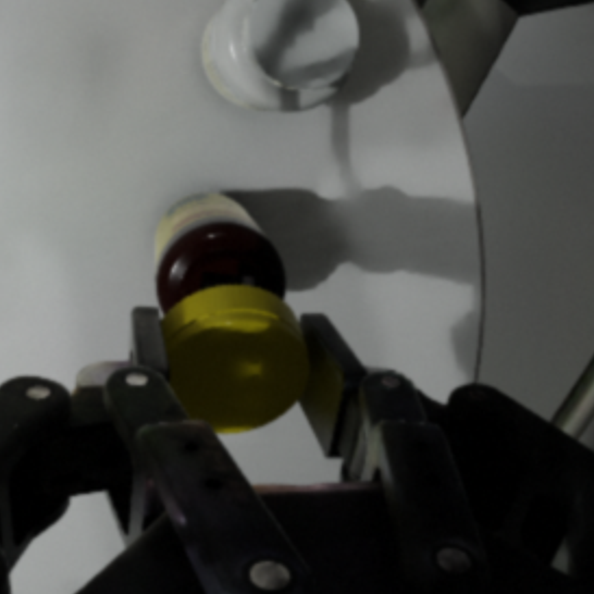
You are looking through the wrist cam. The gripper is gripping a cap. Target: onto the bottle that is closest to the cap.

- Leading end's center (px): (226, 345)
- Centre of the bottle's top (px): (227, 303)
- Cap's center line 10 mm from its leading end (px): (231, 371)
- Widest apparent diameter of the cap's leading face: 150 px
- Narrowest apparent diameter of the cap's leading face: 113 px
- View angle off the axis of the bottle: 18°
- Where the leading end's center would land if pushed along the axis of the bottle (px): (208, 283)
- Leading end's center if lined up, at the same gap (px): (251, 370)
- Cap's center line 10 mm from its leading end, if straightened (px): (230, 359)
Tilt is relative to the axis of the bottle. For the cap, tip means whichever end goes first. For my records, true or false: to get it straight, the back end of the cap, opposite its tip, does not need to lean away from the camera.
True
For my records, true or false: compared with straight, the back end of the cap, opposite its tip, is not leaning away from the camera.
False
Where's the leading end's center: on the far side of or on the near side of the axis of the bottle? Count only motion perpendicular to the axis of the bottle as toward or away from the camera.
Near side
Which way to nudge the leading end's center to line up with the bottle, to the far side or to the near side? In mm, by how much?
9 mm to the far side
